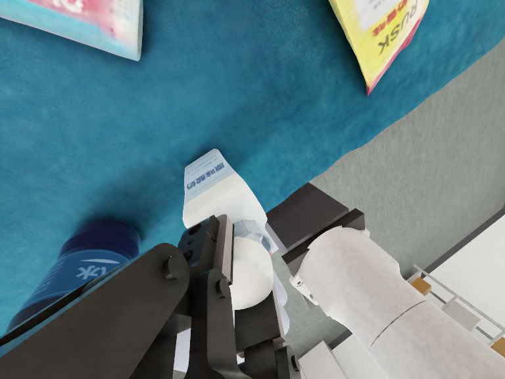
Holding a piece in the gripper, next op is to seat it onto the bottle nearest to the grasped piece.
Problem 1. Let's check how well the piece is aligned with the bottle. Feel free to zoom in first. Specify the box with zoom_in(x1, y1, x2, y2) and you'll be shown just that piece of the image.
zoom_in(150, 180, 300, 330)
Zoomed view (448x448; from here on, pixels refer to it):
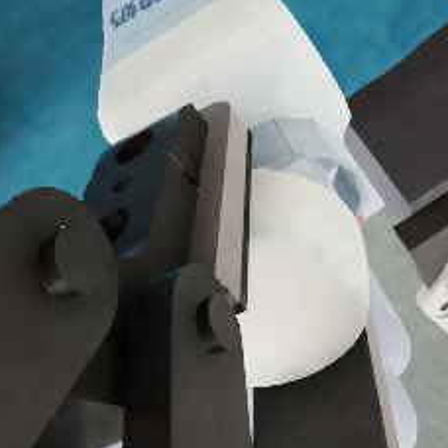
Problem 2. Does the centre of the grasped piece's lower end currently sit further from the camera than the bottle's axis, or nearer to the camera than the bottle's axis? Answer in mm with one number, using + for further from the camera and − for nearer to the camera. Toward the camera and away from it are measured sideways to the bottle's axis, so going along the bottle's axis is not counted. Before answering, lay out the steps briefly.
Leading end at [256, 245], bottle at [291, 218]
Gap along the axis ≈ 6.0 mm
Pushed straight on, it lands at [246, 220]
Its miss has a component of 17.7 px nearer to the camera
Scale that way ≈ 3.64 px/mm
Offset = 17.7 / 3.64 = 4.9 mm
Final answer: -4.9
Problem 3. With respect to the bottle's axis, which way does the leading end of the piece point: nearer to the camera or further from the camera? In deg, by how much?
Further, 7°
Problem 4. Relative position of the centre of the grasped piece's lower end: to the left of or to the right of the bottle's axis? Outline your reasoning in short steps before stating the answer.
Leading end at [256, 245], bottle at [291, 218]
Gap along the axis ≈ 6.0 mm
Pushed straight on, it lands at [246, 220]
Its miss has a component of 41.8 px to the left
Scale that way ≈ 5.4 px/mm
Offset = 41.8 / 5.4 = 7.7 mm
Final answer: Left
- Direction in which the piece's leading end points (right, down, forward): [-0.04, -0.43, 0.90]
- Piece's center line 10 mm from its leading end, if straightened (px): [273, 291]
